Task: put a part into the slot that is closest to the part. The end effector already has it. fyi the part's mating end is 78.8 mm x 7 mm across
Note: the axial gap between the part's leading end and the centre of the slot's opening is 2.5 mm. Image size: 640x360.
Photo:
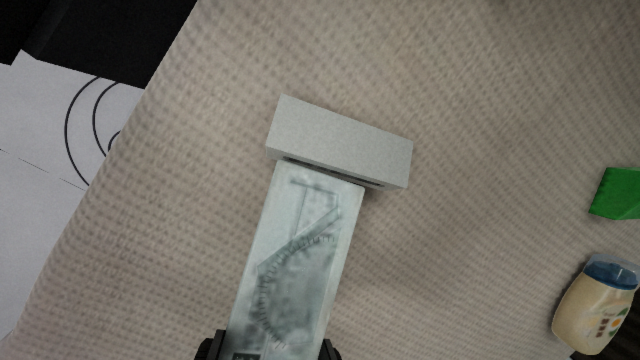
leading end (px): [324, 173]
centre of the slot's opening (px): [336, 172]
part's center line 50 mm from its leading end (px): [306, 232]
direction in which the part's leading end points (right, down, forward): [0.29, -0.95, 0.08]
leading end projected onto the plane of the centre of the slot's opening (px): [324, 170]

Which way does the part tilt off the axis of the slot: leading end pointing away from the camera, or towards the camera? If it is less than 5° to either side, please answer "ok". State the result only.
towards

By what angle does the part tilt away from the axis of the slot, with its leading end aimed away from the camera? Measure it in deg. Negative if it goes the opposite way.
-7

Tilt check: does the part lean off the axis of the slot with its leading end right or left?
right

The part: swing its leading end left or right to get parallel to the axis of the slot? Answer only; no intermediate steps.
left

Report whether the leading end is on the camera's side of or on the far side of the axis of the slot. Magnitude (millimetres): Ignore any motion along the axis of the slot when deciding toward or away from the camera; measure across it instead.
Hard to tell from this view: somewhere between 1 mm to the camera's side and 13 mm to the far side. A closer look or another angle would help.

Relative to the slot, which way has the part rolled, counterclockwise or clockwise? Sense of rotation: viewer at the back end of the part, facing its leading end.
clockwise

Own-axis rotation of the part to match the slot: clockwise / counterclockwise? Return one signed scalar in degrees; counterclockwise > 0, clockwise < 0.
2
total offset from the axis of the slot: 10 mm
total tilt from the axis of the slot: 8°
